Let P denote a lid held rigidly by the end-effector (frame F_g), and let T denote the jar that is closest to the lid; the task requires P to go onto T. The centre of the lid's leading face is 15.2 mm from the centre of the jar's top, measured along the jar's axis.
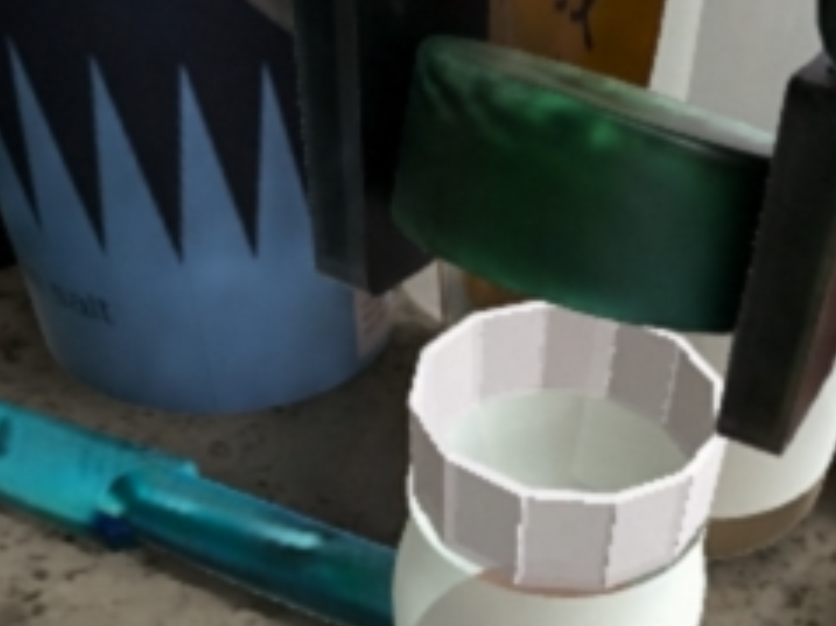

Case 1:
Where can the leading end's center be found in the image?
(595, 262)

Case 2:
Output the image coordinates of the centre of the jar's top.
(577, 391)

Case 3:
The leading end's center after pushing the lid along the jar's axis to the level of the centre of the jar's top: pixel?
(582, 371)

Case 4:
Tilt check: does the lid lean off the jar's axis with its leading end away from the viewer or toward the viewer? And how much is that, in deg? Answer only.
Toward, 18°

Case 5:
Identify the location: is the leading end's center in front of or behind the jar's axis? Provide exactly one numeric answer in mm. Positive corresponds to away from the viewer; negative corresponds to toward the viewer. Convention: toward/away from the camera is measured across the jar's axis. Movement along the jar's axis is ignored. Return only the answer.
+3.7

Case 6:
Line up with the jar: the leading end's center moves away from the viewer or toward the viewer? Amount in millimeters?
Toward, 3.7 mm

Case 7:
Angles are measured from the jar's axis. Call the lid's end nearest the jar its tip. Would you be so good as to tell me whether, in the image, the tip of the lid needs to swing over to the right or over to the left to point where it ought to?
It needs to swing 7° over to the right.

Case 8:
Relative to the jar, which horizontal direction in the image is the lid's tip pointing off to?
Left
